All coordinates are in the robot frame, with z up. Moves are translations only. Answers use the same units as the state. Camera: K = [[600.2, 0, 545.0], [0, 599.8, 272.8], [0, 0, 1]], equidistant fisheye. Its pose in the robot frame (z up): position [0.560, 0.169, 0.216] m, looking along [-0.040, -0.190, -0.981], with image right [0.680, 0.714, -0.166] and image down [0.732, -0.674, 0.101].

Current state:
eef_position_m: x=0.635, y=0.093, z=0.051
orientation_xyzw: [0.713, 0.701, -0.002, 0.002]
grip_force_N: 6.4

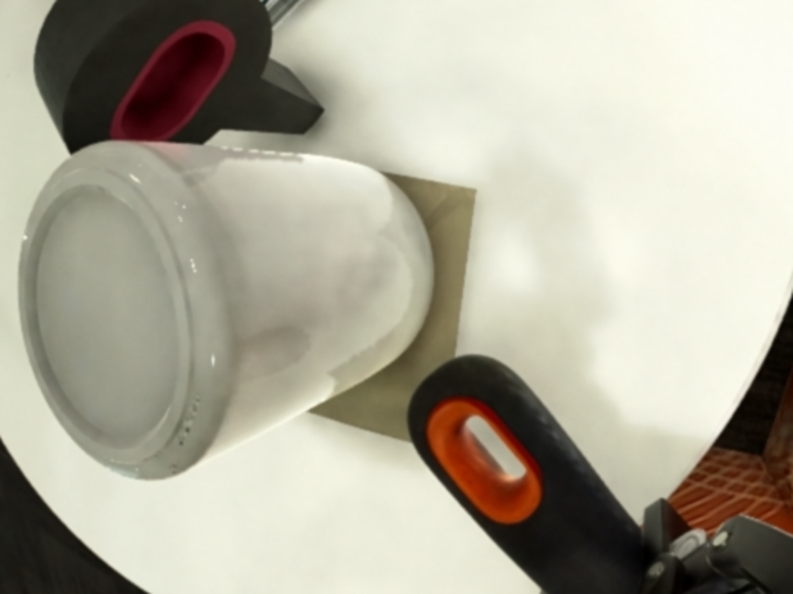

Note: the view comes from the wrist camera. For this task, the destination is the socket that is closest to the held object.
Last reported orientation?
[0.713, 0.701, -0.002, 0.002]
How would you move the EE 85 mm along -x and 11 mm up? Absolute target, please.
x=0.550, y=0.093, z=0.062
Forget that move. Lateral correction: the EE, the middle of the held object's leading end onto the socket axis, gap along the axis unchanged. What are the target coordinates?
x=0.635, y=0.099, z=0.077
